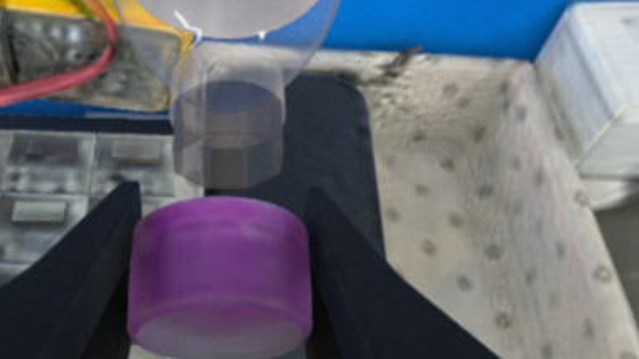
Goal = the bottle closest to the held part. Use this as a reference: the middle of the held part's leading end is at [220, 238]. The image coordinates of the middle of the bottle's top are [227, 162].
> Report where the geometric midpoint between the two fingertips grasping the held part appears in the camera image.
[223, 209]

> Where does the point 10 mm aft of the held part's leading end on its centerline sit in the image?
[220, 295]

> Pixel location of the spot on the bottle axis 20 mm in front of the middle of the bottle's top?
[228, 249]

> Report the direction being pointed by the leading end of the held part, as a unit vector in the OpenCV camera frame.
[-0.01, -0.79, 0.61]

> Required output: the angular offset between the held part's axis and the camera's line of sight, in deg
64

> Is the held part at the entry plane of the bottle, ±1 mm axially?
No

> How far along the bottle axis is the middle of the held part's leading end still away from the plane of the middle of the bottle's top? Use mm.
24.5 mm

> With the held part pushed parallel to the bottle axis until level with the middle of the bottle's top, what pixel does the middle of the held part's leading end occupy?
[220, 123]

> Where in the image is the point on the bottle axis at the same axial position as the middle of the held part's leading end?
[228, 271]

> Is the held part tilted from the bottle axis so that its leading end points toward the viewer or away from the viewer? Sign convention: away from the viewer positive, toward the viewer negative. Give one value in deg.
1

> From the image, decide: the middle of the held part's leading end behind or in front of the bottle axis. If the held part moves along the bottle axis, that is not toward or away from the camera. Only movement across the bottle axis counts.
In front
